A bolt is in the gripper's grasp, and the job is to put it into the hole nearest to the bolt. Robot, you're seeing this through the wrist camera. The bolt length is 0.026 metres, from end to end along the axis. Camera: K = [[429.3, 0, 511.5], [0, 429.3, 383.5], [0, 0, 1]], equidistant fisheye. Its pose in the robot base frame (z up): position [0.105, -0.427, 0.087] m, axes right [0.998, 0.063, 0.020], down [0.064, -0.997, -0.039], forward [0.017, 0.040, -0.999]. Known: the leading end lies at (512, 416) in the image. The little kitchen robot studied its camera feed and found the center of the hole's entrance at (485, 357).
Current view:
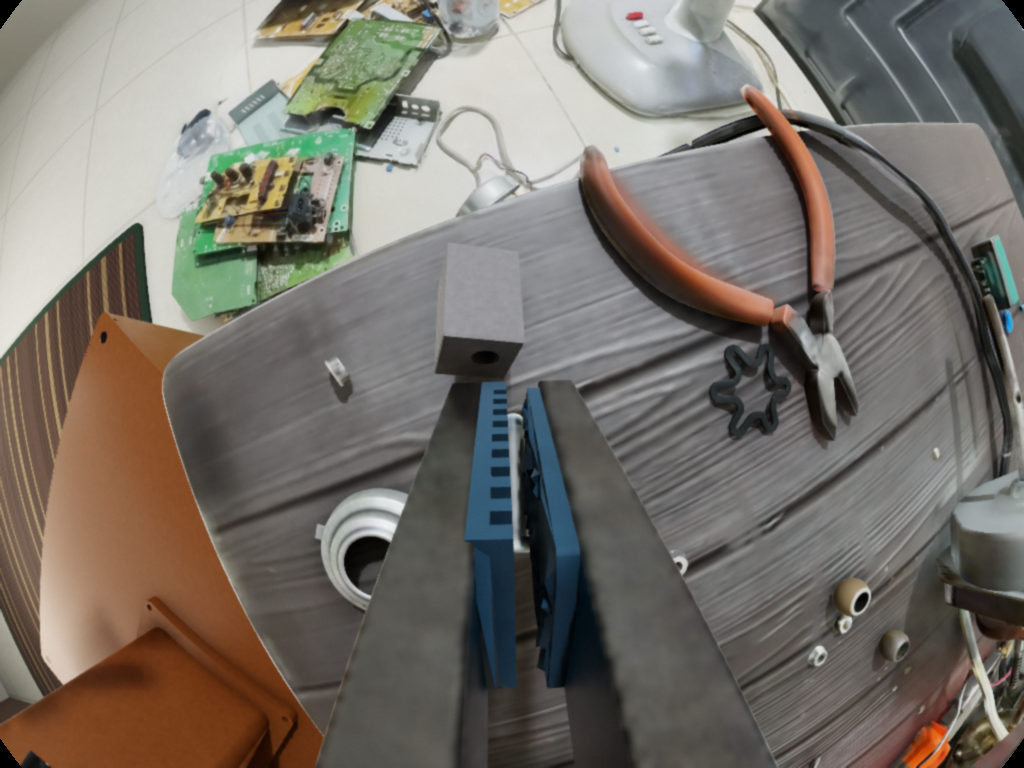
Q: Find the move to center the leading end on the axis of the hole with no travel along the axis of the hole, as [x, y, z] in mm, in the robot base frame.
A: [-4.9, 4.7, 12.7]
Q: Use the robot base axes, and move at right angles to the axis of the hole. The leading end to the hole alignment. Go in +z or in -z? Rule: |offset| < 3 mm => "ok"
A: +z
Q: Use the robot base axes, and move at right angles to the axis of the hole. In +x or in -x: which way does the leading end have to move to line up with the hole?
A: -x
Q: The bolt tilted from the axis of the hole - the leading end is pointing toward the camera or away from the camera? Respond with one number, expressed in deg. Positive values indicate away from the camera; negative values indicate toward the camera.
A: 0
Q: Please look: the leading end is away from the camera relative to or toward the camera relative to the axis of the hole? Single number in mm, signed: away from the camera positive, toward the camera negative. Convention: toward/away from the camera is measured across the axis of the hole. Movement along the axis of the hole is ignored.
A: +13.7
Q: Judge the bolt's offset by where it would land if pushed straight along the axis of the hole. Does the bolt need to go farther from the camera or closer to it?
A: Closer to the camera, by 13.7 mm.
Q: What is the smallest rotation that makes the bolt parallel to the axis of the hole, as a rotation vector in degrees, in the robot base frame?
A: [0, 0, 1]
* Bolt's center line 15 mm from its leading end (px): (514, 492)
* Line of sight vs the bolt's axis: 69°
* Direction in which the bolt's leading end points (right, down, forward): [-0.03, -0.91, 0.42]
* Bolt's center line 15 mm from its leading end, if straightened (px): (516, 492)
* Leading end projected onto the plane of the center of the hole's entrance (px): (511, 389)
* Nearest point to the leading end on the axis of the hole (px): (485, 388)
